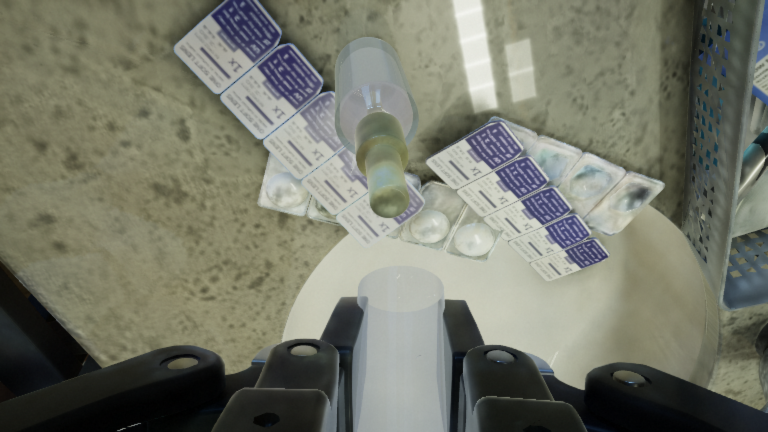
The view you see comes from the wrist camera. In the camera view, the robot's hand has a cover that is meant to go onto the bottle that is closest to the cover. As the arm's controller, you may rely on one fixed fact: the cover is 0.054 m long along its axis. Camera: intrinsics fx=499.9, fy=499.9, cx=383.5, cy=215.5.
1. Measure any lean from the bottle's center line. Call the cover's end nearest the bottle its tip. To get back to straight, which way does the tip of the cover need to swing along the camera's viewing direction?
Away from the camera

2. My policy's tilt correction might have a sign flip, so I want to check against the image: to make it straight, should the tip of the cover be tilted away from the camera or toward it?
The tip should be tilted away from the camera.

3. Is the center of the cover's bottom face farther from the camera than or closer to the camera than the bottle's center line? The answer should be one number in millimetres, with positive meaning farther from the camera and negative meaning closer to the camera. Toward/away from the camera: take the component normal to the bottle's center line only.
5

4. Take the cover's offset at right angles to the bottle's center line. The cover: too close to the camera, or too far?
Too far

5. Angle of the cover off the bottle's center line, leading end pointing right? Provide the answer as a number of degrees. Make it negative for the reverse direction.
7

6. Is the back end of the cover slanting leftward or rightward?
It slants leftward.
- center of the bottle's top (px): [390, 203]
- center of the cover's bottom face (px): [400, 290]
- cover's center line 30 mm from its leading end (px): [400, 412]
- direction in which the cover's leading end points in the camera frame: [0.03, -0.75, 0.66]
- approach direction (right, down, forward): [-0.07, -0.55, 0.83]
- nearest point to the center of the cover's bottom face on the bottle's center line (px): [401, 274]
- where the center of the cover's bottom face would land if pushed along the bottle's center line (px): [390, 217]
